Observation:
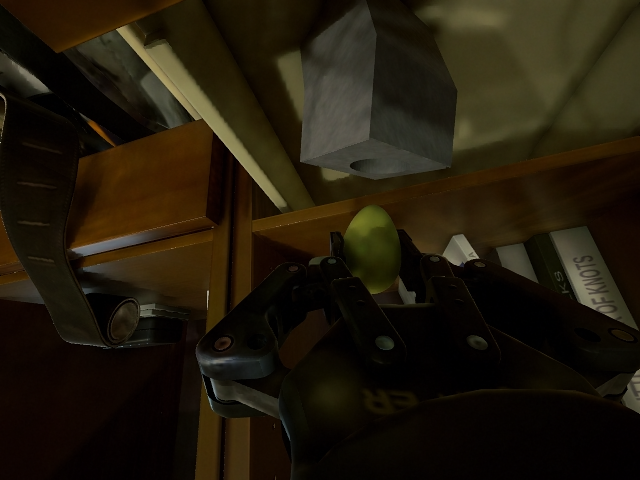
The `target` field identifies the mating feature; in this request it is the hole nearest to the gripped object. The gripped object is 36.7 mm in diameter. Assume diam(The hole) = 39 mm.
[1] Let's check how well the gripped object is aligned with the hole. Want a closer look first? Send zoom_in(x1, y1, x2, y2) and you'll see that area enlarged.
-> zoom_in(270, 40, 490, 260)
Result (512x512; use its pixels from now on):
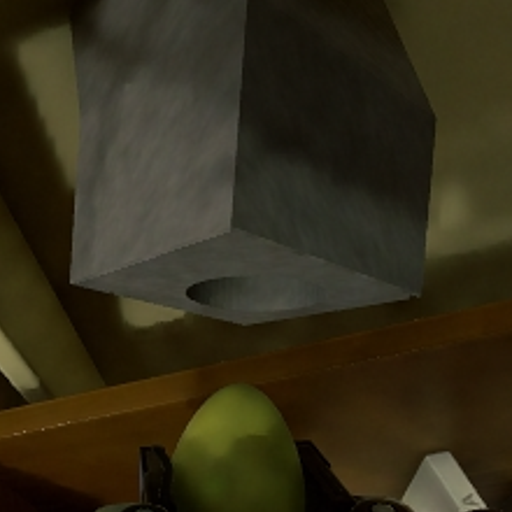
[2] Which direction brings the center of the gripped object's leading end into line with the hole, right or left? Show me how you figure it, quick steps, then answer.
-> Leading end at [240, 383], hole at [255, 295]
Gap along the axis ≈ 26.4 mm
Pushed straight in, it lands at [248, 281]
Its miss has a component of 7.9 px left
Scale that way ≈ 3.79 px/mm
Offset = 7.9 / 3.79 = 2.1 mm
Final answer: right
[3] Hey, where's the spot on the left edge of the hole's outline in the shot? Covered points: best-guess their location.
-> [185, 294]
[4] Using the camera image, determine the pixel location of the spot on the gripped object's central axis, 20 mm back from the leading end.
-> [235, 460]
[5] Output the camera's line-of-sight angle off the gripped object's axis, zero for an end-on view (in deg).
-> 84 degrees
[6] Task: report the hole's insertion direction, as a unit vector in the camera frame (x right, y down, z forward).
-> [0.07, -1.00, -0.04]
